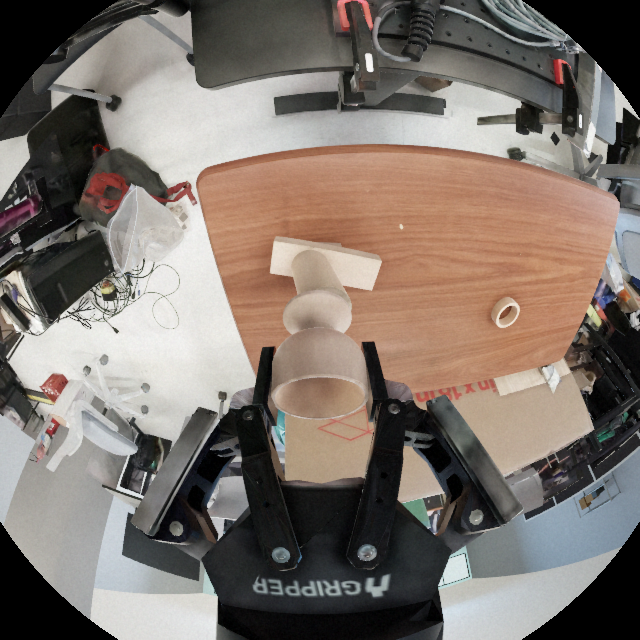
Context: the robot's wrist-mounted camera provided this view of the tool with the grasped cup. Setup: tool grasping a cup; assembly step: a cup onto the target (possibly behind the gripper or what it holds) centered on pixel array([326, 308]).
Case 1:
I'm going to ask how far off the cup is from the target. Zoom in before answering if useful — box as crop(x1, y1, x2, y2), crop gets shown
crop(220, 250, 410, 440)
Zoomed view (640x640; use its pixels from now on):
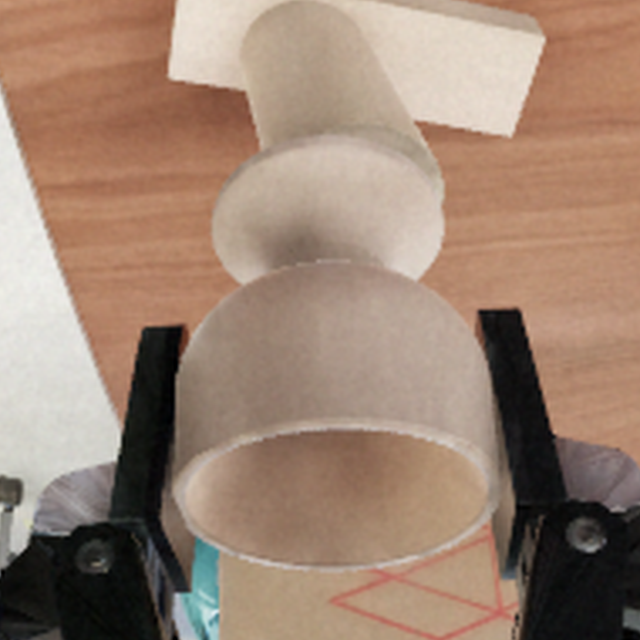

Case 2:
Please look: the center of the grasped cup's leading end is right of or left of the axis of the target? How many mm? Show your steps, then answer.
Leading end at (327, 220), target at (359, 196)
Gap along the axis ≈ 5.1 mm
Pushed straight on, it lands at (326, 204)
Its miss has a component of 32.9 px left
Scale that way ≈ 5.4 px/mm
Offset = 32.9 / 5.4 = 6.1 mm
Answer: 6.1 mm left

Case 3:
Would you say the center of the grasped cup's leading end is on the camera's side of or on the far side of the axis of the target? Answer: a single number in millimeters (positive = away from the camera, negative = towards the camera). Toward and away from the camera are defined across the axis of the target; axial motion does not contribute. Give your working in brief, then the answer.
Leading end at (327, 220), target at (359, 196)
Gap along the axis ≈ 5.1 mm
Pushed straight on, it lands at (326, 204)
Its miss has a component of 5.9 px away from the camera
Scale that way ≈ 4.48 px/mm
Offset = 5.9 / 4.48 = 1.3 mm
Answer: 1.3

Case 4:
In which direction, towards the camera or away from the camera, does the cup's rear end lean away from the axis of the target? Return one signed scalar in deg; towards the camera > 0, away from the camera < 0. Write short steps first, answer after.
If it were straight, the cup would be seen about 35° from end-on
It's seen about 44° from end-on
Its rear end leans 44 - 35 = 9° away from the camera, so its leading end points towards the camera
Answer: -9
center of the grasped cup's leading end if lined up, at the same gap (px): (360, 212)
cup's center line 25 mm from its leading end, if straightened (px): (329, 311)
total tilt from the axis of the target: 9°
